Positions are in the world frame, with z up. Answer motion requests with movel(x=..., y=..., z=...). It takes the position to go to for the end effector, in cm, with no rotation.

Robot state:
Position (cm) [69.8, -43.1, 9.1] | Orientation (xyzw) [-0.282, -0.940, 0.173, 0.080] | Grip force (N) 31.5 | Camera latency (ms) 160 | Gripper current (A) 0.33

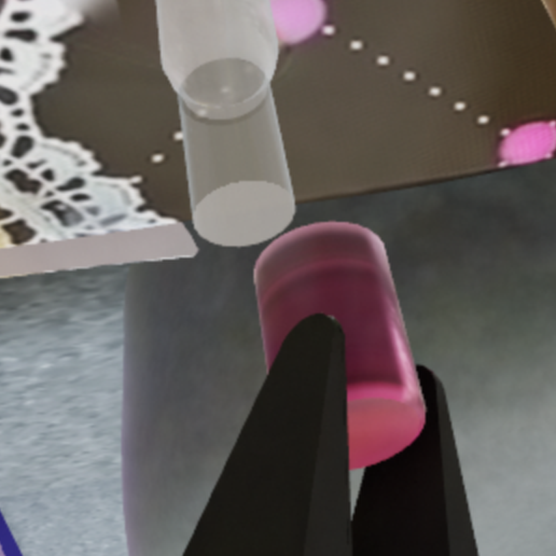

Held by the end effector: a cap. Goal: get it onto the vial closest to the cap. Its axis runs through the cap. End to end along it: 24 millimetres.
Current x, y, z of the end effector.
[69.8, -43.1, 9.1]
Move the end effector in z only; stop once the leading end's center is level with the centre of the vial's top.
movel(x=69.8, y=-43.1, z=8.8)
